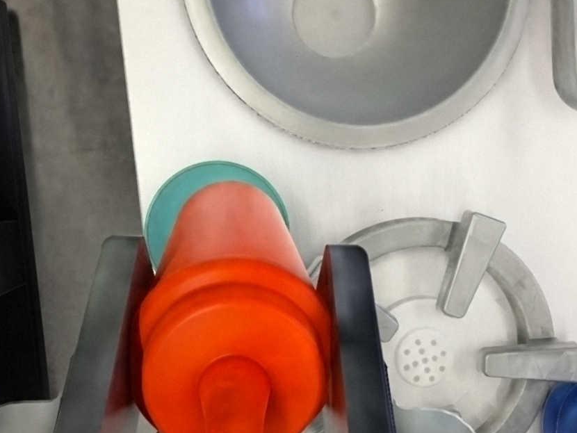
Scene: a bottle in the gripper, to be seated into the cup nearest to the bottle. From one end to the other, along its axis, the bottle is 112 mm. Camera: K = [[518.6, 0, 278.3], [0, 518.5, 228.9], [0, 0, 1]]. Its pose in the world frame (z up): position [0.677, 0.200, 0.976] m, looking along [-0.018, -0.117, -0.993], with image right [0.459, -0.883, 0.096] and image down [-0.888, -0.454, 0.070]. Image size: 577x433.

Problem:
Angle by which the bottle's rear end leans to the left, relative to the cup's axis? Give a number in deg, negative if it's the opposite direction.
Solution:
0
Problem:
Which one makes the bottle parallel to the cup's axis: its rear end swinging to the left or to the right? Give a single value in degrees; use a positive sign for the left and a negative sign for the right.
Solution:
0
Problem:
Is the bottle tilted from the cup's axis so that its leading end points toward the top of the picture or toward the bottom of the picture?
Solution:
up
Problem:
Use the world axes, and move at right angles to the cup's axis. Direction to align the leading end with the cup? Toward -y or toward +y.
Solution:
+y
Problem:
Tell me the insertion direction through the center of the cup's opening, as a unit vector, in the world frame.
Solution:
[0.00, 0.00, -1.00]
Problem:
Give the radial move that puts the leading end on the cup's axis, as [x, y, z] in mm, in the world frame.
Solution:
[-2.3, 3.4, 0.0]
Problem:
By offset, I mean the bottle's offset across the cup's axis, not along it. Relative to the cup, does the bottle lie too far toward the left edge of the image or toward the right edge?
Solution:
It lies too far toward the right edge.
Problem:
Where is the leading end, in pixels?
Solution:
(230, 233)
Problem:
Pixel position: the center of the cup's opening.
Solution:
(217, 233)
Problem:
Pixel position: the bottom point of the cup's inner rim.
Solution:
(218, 302)
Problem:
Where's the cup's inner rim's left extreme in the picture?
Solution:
(146, 234)
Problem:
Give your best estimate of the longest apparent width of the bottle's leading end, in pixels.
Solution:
109 px
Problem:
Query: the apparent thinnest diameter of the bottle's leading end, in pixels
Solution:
105 px
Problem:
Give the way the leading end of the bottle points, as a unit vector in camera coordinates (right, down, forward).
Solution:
[-0.10, -0.24, 0.97]
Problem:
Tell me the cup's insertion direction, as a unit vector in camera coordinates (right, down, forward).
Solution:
[-0.10, -0.07, 0.99]
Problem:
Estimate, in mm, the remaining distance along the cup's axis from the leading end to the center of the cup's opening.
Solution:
Hard to tell when looking along the axis: about 2 to 21 mm. A look from the side would settle it.
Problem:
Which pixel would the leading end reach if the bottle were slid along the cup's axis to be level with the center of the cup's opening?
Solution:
(230, 232)
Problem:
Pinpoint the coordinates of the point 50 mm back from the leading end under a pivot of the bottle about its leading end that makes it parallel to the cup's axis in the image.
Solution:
(230, 251)
